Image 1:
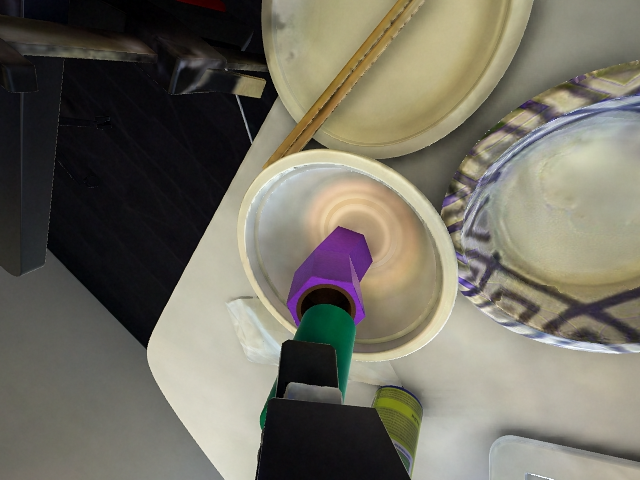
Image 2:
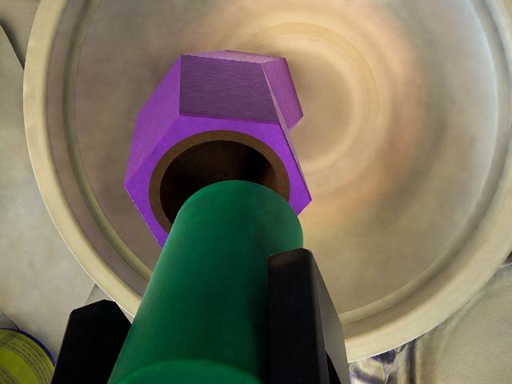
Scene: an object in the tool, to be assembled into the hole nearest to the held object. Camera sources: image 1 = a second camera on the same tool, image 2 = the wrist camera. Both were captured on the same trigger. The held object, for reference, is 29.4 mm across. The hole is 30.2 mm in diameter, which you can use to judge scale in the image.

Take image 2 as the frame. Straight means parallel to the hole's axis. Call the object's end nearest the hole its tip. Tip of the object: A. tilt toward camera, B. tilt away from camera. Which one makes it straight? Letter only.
A
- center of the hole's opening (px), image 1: (325, 310)
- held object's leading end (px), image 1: (328, 326)
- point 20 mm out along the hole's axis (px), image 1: (325, 330)
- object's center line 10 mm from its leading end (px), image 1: (324, 339)
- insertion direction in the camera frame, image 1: [0.04, -0.33, 0.94]
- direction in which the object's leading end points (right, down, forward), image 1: [0.21, -0.39, 0.90]
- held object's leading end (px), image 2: (237, 239)
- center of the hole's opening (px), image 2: (220, 194)
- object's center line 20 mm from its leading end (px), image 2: (228, 288)
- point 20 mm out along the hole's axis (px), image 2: (224, 239)
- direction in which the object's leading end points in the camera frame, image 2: [0.06, -0.41, 0.91]
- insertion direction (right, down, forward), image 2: [-0.10, -0.50, 0.86]
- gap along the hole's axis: 19.9 mm
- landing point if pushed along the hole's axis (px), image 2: (232, 194)
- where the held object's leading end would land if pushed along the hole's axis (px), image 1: (328, 306)

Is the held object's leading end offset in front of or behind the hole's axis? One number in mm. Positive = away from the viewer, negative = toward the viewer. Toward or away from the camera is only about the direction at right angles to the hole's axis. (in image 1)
-2.6

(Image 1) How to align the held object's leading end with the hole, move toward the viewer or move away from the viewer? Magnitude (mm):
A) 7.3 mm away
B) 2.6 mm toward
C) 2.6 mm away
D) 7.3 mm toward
C
